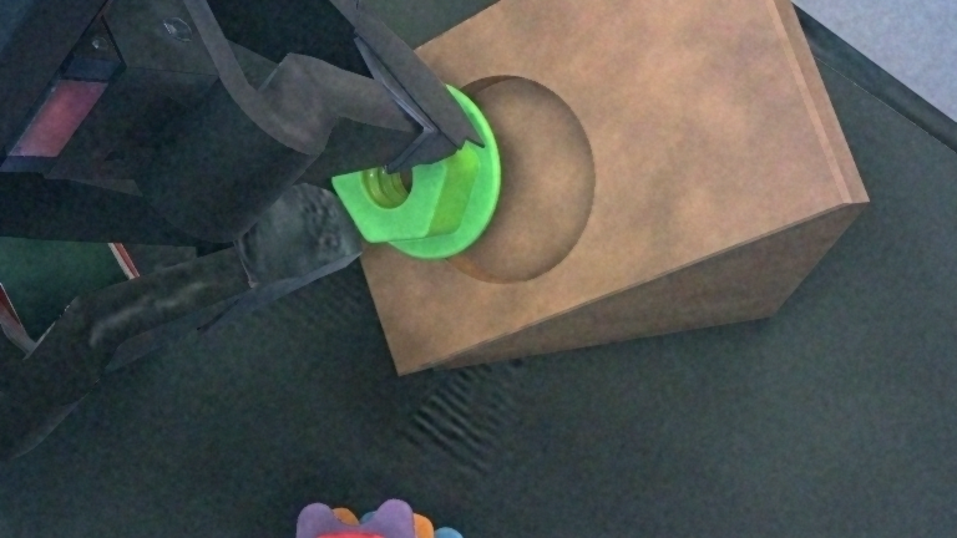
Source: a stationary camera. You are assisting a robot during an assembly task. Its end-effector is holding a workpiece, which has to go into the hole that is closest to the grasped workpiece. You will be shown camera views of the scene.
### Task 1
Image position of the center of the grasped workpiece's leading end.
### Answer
(428,169)

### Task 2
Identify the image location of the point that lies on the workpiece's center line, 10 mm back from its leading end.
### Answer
(396,174)

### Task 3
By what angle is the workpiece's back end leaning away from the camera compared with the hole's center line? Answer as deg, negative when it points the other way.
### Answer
+3.8

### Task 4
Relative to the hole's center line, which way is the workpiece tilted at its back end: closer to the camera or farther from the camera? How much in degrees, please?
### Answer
farther, 3.8 deg

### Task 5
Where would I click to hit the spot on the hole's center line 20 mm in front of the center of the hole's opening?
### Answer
(443,181)

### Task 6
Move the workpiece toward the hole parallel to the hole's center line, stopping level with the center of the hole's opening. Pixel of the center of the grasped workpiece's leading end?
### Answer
(442,169)

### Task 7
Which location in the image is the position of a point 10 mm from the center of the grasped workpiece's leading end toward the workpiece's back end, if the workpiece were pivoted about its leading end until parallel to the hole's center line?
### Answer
(398,169)

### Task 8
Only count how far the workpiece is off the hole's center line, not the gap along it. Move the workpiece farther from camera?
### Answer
No

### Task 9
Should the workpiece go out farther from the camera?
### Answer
No

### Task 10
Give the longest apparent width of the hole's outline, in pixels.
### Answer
209 px

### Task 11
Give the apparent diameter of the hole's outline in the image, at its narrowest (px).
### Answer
180 px

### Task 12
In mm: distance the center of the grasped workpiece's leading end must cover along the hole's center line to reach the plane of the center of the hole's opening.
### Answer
5.2 mm

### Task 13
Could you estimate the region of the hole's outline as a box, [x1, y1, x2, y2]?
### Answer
[414, 75, 594, 284]

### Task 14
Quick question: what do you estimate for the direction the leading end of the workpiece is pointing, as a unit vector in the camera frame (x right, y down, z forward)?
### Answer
[0.57, -0.16, 0.81]

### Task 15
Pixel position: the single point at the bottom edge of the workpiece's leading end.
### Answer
(433,258)

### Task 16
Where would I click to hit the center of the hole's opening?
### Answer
(500,180)

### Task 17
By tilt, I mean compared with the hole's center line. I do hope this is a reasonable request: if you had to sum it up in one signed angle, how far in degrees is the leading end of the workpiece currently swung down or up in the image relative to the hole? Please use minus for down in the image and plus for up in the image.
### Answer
+5.0°

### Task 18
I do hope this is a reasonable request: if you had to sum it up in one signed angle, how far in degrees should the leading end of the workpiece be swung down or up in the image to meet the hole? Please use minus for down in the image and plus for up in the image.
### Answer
-5.0°

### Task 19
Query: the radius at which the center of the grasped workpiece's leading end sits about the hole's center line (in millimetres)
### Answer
13.2 mm

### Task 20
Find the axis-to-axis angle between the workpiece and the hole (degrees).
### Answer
6.3 deg
